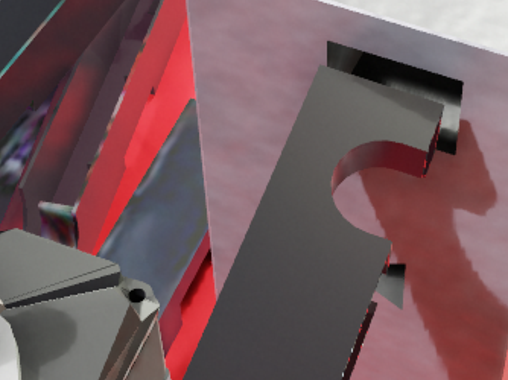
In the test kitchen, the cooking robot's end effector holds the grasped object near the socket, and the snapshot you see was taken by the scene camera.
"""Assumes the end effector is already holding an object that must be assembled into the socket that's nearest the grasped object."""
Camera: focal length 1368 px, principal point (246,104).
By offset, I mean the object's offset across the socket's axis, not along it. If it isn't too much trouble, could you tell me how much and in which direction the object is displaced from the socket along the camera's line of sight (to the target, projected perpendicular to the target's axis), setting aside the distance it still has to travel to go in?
1.0 mm toward the camera
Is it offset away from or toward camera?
Toward
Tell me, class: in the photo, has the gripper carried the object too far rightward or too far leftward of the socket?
It has carried it too far leftward.
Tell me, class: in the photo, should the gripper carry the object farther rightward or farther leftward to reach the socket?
It should carry it farther rightward.
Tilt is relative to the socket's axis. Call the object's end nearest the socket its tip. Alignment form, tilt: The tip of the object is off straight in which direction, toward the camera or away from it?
The tip is off straight by 10° toward the camera.
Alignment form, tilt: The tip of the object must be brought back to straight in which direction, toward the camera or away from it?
The tip must be brought back 10° away from the camera.
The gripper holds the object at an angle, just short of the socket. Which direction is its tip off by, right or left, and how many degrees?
Left, 6 degrees
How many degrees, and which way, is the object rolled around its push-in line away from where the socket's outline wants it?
6° clockwise.
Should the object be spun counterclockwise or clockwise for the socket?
Counterclockwise
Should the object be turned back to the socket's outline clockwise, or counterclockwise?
counterclockwise
